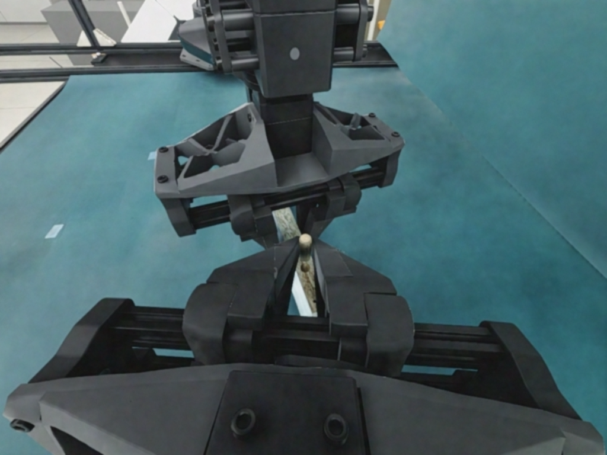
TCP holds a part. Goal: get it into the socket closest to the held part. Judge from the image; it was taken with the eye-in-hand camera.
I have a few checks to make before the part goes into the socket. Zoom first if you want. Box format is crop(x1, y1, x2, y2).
crop(260, 200, 360, 300)
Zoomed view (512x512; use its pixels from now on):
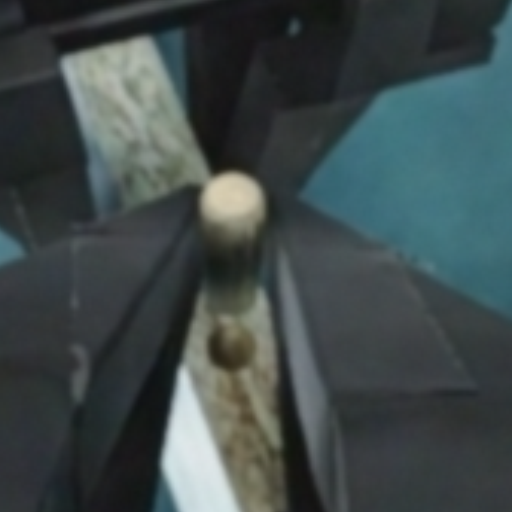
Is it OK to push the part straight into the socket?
Not yet. Shift the part 0.0007 m right and 0.0023 m away from the camera. Then slide it straight in.
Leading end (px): [230, 299]
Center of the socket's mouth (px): [231, 346]
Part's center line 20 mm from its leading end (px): [232, 214]
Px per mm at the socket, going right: 6.7
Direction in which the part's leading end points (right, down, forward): [-0.01, 0.63, 0.78]
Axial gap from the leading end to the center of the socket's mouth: 0.0169 m
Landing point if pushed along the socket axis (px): [226, 360]
